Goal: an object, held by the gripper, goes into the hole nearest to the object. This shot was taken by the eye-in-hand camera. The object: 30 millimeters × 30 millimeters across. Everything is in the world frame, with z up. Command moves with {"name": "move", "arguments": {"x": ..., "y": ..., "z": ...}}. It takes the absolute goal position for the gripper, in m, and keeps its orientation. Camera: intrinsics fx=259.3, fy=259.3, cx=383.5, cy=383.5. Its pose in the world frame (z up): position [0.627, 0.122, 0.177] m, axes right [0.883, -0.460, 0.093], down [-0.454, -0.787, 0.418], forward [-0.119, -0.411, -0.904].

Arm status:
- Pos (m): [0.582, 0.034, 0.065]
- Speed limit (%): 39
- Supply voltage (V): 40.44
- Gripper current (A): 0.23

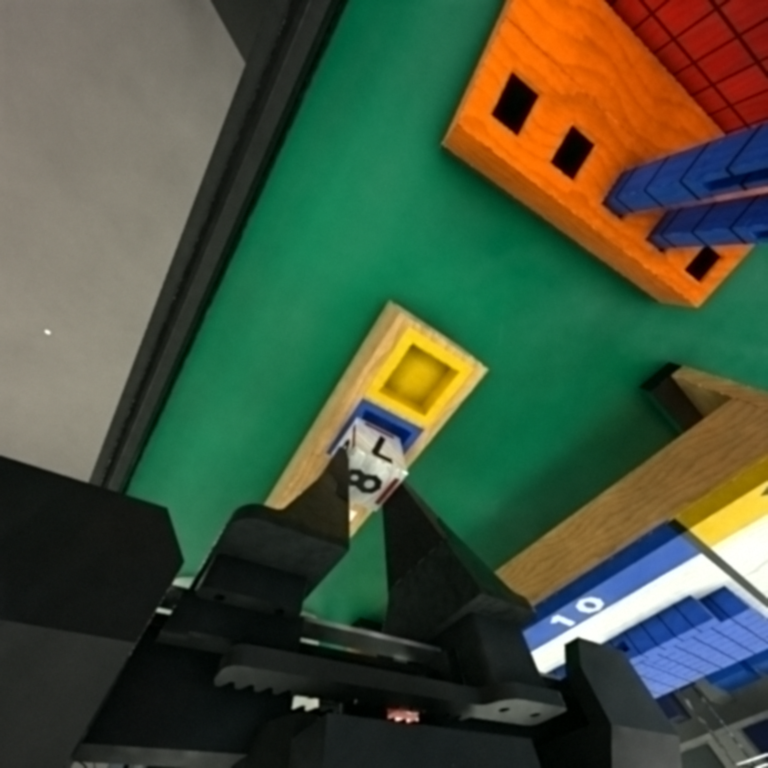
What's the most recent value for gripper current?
0.23 A
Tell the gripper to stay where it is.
{"name": "move", "arguments": {"x": 0.582, "y": 0.034, "z": 0.065}}
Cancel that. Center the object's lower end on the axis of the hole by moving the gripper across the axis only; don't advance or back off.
{"name": "move", "arguments": {"x": 0.588, "y": 0.033, "z": 0.065}}
